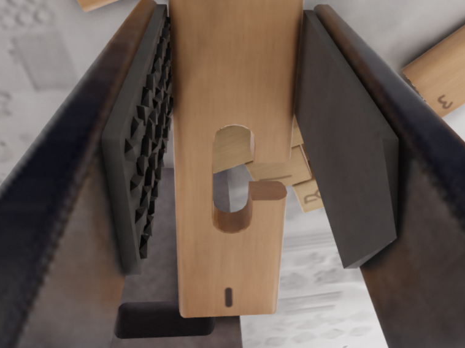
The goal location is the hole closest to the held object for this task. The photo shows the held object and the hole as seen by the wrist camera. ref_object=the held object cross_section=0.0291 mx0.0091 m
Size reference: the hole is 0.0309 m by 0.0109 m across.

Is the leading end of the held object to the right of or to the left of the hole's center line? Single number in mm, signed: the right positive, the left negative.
18.4
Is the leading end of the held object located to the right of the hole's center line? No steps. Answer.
Yes
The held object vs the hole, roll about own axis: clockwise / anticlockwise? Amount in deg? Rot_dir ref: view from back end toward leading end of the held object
Clockwise, 2°
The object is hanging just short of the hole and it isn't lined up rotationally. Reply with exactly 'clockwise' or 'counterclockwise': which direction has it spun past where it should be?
clockwise
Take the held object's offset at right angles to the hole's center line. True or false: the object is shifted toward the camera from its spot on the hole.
False
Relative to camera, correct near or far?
Near
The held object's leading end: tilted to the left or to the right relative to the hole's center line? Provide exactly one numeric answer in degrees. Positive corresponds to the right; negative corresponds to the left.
6
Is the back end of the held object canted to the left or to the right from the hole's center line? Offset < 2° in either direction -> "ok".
Left
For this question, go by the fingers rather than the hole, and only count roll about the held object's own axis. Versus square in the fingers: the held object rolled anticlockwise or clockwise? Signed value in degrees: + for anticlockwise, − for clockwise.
1
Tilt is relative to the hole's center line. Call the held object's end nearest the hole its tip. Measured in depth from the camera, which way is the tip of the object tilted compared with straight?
Toward the camera
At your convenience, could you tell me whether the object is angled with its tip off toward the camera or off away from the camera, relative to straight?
Toward
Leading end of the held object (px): (228, 304)
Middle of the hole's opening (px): (165, 318)
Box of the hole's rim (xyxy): [113, 300, 215, 338]
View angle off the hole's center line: 25°
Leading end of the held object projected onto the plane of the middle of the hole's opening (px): (224, 321)
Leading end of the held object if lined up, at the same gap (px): (166, 301)
